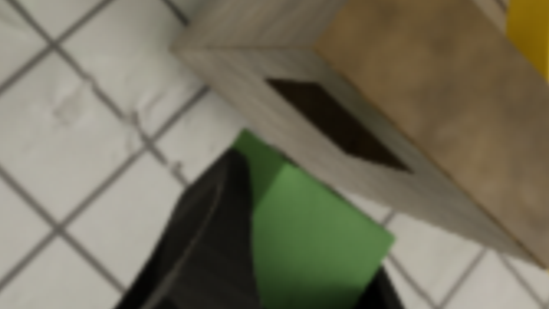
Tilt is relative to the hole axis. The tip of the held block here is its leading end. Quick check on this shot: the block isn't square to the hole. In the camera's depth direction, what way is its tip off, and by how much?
Toward the camera, 9.0°
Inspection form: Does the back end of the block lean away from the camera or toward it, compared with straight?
The back end leans 9.0° away from the camera.
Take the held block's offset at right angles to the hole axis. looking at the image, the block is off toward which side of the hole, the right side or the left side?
the right side
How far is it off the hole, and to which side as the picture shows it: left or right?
4.2 mm to the right
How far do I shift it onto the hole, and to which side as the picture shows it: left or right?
4.2 mm to the left
